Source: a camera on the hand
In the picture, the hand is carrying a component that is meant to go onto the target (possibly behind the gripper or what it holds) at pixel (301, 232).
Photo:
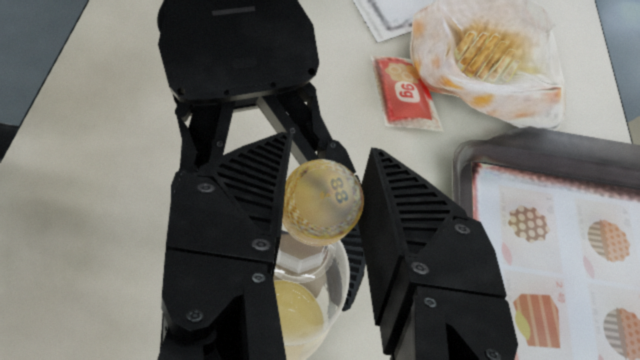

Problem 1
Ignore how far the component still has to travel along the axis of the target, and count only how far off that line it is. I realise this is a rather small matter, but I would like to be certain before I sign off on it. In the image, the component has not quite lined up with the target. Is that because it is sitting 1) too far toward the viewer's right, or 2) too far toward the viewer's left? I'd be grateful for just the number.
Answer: 1
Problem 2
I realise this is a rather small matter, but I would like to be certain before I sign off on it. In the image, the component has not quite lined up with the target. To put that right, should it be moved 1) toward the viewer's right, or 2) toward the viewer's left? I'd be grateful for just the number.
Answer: 2
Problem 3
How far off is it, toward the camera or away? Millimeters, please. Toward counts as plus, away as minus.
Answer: -9.5 mm
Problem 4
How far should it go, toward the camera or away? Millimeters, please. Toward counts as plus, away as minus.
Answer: +9.5 mm
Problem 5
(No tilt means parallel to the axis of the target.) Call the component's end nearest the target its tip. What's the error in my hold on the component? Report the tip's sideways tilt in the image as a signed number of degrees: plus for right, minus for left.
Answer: -4.9°
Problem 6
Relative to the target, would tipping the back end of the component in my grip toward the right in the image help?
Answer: No
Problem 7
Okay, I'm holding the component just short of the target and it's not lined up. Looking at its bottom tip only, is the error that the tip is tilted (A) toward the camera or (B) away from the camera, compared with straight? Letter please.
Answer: B
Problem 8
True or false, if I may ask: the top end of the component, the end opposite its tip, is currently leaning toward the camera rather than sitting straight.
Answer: True
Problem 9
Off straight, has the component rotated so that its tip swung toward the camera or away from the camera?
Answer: Away from the camera
